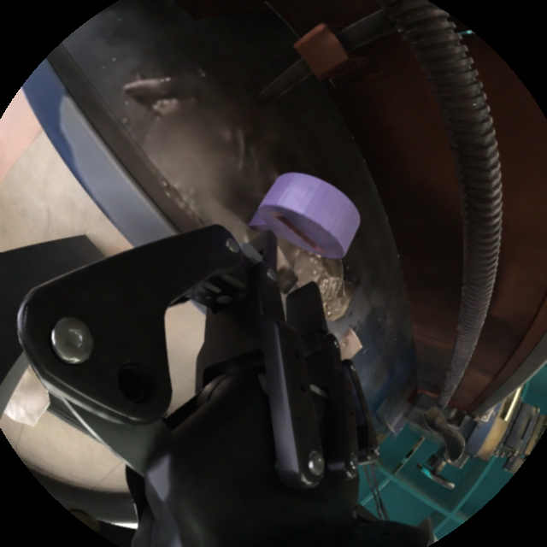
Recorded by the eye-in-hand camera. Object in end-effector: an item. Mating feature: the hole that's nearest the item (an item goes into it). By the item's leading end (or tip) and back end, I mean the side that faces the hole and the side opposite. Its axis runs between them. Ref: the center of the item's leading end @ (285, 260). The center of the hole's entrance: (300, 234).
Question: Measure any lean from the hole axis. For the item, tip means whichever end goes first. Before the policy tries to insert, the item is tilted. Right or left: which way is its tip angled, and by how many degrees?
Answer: Right, 11 degrees

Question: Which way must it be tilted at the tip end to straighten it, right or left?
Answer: left

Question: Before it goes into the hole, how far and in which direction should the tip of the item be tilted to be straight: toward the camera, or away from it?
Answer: 4° toward the camera

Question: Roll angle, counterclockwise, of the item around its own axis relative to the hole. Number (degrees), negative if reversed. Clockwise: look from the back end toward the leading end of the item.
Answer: -21

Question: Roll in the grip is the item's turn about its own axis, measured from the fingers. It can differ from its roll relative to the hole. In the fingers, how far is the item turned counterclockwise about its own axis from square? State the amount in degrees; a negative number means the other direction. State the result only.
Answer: -24

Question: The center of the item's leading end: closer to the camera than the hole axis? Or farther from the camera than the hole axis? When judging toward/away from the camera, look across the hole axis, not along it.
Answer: closer

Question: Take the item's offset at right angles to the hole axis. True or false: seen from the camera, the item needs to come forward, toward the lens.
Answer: False
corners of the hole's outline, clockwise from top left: (274, 216), (283, 216), (323, 250), (313, 248)
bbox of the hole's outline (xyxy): [274, 216, 323, 250]
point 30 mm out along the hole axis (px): (277, 275)
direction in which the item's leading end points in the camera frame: [0.64, -0.75, 0.14]
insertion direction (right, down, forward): [0.49, -0.87, 0.08]

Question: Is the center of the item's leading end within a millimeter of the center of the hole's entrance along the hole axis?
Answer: no
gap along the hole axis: 21.3 mm
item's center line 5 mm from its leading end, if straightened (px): (281, 268)
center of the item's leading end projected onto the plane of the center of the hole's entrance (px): (302, 230)
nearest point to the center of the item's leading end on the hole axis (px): (284, 262)
